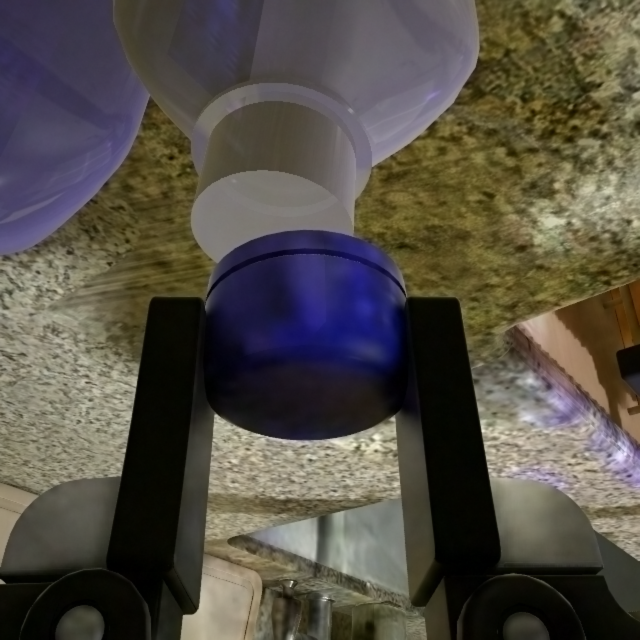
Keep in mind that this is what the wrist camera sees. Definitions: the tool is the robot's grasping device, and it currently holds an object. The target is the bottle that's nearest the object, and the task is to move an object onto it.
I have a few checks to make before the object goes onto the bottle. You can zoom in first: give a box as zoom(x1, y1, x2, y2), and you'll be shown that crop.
zoom(190, 80, 560, 450)
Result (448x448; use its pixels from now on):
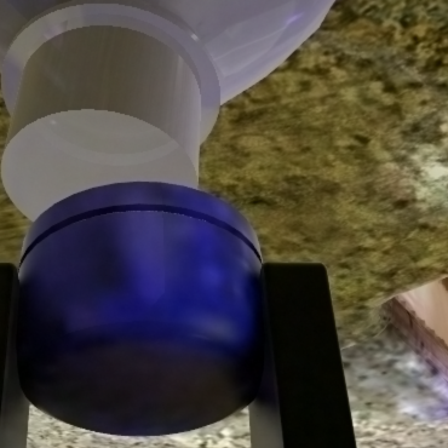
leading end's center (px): (141, 260)
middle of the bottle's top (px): (99, 184)
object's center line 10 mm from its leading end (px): (141, 326)
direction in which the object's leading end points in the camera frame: [-0.02, -0.83, 0.56]
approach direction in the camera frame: [0.06, -0.81, 0.58]
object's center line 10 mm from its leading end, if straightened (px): (135, 325)
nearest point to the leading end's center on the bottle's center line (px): (91, 237)
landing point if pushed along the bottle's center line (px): (146, 208)
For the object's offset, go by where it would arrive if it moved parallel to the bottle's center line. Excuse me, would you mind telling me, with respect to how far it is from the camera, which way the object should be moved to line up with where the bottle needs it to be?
Nearer the camera
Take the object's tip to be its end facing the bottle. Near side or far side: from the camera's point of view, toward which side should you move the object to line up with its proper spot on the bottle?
Near side
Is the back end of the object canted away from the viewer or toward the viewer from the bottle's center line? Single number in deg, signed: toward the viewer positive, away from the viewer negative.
-0.9
